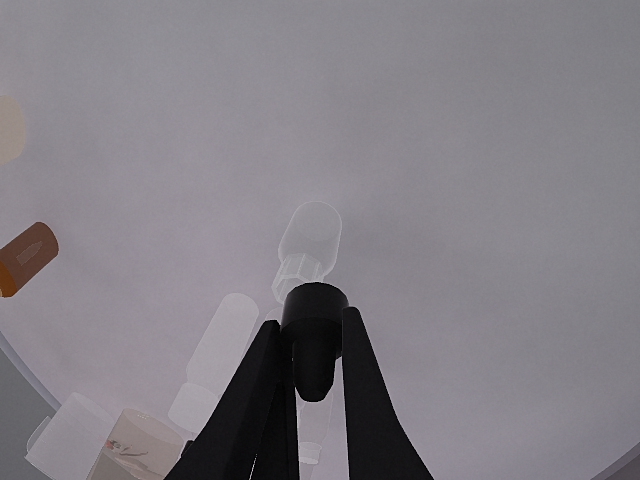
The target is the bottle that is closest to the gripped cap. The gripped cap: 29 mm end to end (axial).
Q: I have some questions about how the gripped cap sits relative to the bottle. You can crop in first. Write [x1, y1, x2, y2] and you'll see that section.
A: [230, 240, 410, 420]
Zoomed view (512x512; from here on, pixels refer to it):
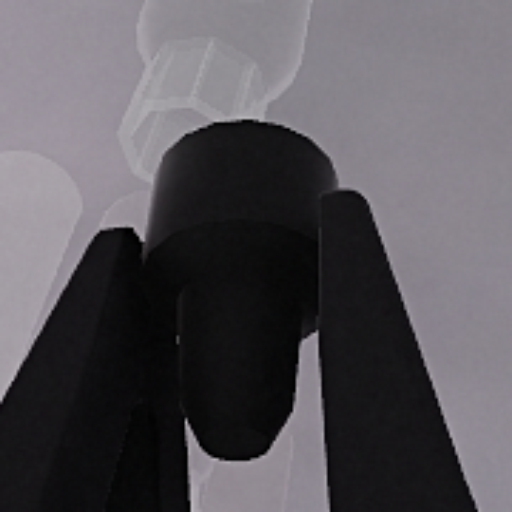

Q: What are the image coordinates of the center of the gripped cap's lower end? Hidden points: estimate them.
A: (246, 189)

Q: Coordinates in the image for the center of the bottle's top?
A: (183, 150)

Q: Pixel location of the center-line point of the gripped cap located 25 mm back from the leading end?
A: (232, 401)

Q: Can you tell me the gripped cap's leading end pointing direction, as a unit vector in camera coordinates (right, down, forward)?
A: [0.04, -0.53, 0.85]

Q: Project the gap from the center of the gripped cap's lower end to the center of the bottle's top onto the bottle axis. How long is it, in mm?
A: 2.6 mm

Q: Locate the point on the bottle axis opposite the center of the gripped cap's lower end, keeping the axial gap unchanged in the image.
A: (178, 167)

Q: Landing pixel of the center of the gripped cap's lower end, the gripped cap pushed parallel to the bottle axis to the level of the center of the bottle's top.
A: (250, 172)

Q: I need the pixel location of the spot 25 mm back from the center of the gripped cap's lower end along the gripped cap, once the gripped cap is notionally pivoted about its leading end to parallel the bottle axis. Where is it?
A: (200, 397)

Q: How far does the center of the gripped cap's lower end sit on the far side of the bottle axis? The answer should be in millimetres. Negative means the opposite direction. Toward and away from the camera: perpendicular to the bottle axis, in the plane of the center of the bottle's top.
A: 0.6

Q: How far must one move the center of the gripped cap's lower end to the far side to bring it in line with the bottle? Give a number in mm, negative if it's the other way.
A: -0.6

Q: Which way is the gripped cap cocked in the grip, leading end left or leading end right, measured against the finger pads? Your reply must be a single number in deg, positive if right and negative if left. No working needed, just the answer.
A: 0

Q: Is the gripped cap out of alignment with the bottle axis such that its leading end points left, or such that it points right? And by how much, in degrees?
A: Left, 6°

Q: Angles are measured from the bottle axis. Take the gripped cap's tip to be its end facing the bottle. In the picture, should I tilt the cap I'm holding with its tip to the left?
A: No
